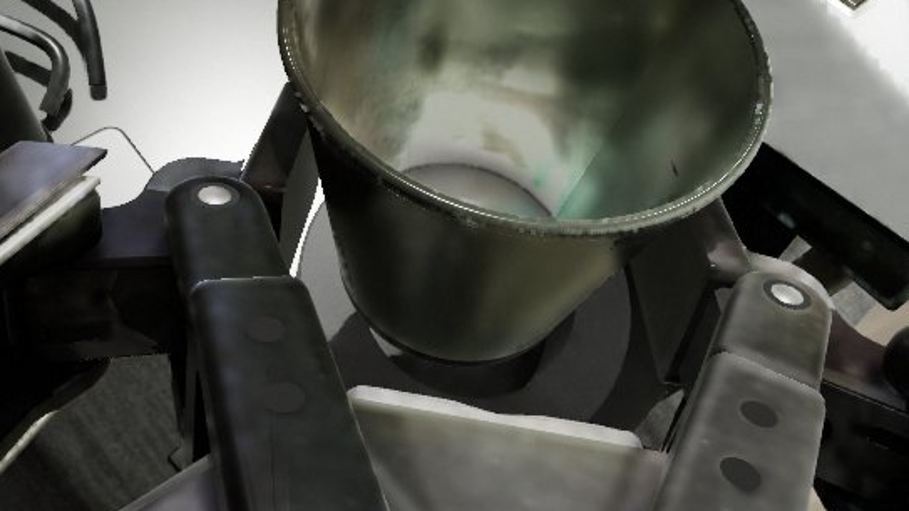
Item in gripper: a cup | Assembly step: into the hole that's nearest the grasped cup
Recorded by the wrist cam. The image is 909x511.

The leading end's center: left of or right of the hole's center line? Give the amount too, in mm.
11.9 mm left
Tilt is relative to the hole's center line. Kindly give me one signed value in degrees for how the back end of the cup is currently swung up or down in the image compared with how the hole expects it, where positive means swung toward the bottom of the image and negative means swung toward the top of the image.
-9.7°
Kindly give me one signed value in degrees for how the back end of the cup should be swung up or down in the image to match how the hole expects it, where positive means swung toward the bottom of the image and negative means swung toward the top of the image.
+9.7°
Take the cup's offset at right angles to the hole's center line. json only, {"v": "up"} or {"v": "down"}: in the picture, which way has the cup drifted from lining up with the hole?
{"v": "down"}
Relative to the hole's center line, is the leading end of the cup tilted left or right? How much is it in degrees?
4.0° right
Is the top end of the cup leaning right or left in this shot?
Left.
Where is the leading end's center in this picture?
(455, 263)
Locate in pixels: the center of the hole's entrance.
(470, 287)
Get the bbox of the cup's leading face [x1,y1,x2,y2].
[339, 171, 568, 370]
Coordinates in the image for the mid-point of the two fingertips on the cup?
(484, 146)
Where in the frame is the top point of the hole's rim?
(467, 187)
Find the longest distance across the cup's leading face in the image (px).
232
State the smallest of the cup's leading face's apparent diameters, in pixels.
194
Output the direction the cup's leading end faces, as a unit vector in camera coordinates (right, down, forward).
[-0.13, 0.55, 0.83]
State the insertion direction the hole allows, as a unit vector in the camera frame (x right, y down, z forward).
[-0.20, 0.39, 0.90]
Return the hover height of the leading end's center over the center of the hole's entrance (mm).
33.3
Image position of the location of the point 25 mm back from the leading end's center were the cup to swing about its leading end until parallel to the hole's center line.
(489, 210)
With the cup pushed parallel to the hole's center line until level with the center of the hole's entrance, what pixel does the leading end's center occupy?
(422, 315)
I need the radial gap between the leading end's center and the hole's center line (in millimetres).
14.3
